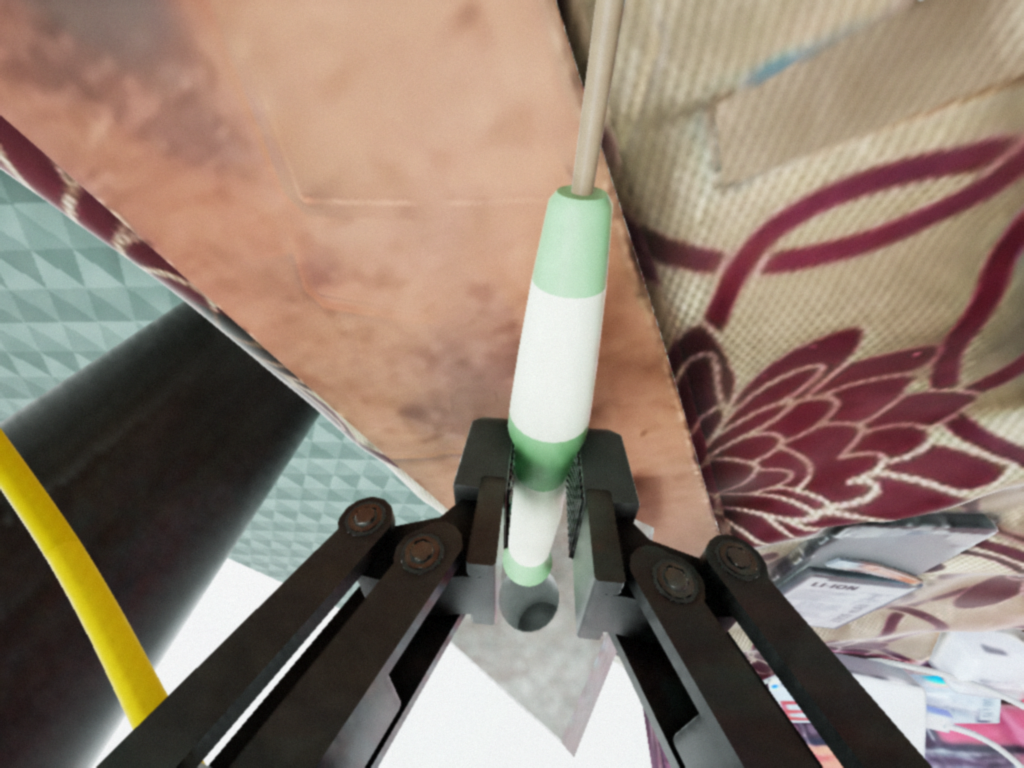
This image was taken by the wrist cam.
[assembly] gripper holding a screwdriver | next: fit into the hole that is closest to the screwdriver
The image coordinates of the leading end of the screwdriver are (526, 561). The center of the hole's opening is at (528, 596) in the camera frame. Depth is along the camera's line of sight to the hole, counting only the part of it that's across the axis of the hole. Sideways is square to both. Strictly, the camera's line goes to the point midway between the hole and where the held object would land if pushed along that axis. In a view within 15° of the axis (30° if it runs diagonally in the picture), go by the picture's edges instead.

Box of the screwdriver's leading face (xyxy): [502, 538, 550, 588]
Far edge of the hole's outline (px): (517, 567)
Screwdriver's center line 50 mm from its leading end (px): (540, 468)
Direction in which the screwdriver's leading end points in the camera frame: [-0.03, 0.73, 0.69]
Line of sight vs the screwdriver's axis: 21°
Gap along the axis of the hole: 10 mm
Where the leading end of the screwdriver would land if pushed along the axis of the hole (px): (532, 575)

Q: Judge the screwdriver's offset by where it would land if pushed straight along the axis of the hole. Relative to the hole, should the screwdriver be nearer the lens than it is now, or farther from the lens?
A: Nearer

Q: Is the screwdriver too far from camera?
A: Yes

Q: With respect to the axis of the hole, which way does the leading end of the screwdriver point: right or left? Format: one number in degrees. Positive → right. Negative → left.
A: -11

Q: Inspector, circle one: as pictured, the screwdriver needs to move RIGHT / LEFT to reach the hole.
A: Left

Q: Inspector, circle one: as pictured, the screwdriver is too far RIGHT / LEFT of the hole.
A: Right

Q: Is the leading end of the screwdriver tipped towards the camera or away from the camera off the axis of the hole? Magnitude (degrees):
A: Away, 7°
